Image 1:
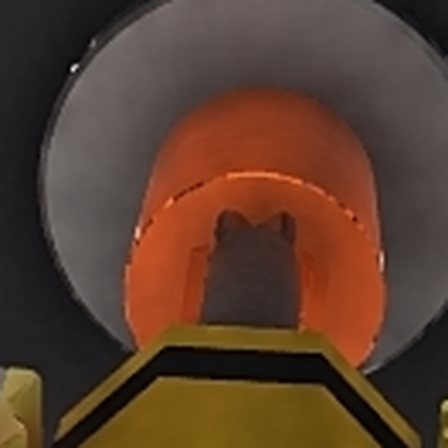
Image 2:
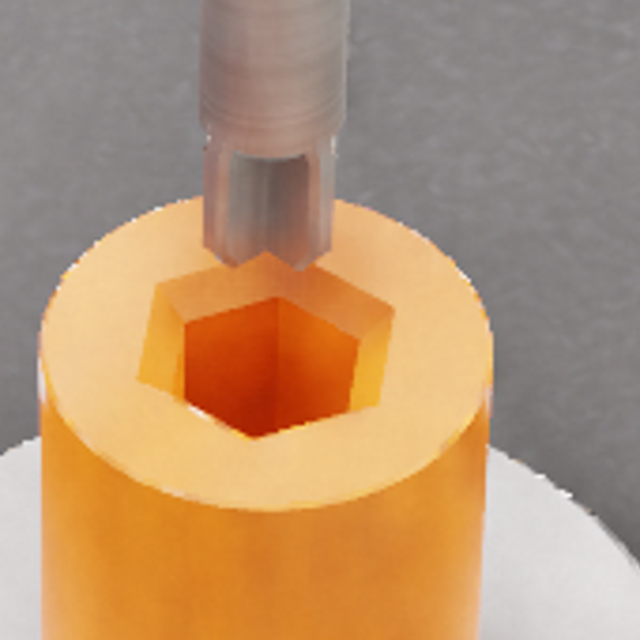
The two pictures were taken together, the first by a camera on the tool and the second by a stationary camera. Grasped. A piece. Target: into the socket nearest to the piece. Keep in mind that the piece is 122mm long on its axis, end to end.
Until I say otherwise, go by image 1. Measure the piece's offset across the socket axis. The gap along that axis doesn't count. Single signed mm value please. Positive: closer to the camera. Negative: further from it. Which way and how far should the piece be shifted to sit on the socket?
-7
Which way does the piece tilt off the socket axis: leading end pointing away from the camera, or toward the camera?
away
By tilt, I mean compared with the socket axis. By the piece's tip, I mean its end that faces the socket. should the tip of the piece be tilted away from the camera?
no
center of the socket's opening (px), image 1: (254,296)
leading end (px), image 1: (255,242)
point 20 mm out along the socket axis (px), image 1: (248,380)
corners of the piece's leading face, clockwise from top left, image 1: (221,206), (293,209), (289,279), (217,275)
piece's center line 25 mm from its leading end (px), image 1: (250,315)
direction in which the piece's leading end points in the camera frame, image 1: [0.01, -0.17, 0.99]
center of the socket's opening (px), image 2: (266,344)
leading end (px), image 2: (267,241)
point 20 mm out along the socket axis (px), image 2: (271,107)
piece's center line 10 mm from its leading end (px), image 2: (271,112)
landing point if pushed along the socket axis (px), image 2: (266,265)
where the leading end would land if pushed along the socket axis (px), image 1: (256,235)
